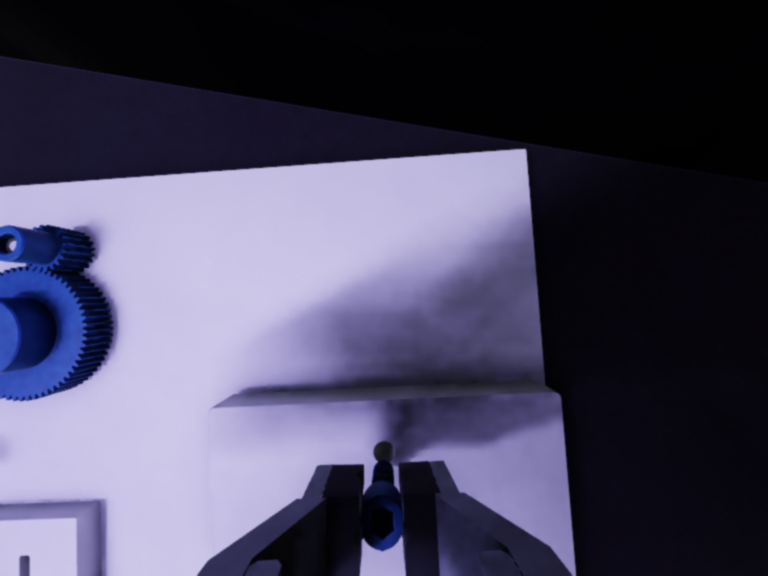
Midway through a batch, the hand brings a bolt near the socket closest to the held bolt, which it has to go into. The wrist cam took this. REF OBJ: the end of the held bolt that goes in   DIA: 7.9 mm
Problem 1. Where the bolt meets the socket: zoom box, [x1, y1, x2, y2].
[310, 396, 490, 576]
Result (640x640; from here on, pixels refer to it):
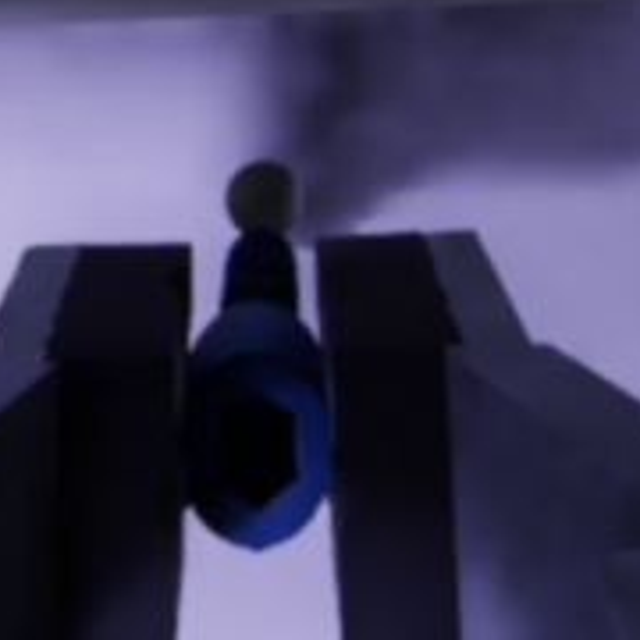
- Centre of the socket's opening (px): (263, 201)
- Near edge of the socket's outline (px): (265, 162)
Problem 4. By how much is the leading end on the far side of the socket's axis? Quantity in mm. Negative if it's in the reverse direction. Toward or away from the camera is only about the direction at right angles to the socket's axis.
3
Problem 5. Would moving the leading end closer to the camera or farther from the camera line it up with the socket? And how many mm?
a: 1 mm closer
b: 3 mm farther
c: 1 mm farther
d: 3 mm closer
d
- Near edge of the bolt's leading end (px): (262, 225)
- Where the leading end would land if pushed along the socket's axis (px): (262, 230)
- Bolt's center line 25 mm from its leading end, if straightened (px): (251, 512)
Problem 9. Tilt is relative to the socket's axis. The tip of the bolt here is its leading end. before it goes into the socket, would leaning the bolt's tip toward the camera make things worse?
no
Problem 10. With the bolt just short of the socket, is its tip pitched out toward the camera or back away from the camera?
Back away from the camera
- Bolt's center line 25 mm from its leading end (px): (255, 422)
